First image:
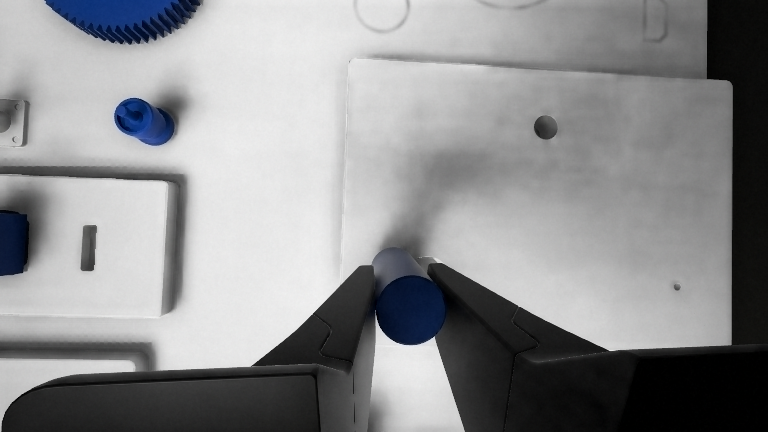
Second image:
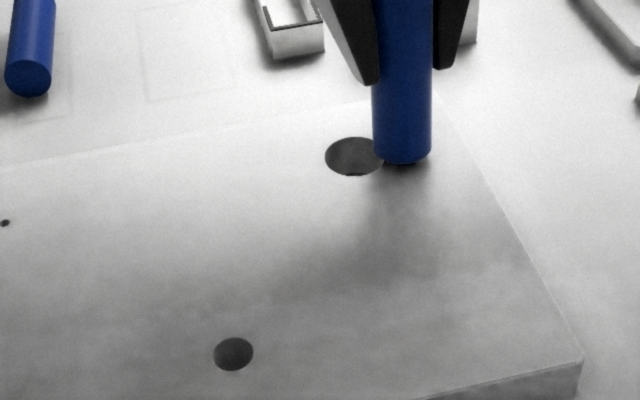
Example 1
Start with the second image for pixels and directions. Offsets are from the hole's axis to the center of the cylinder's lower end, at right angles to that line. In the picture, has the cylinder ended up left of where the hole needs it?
No

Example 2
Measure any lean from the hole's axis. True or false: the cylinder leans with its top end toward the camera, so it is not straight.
False
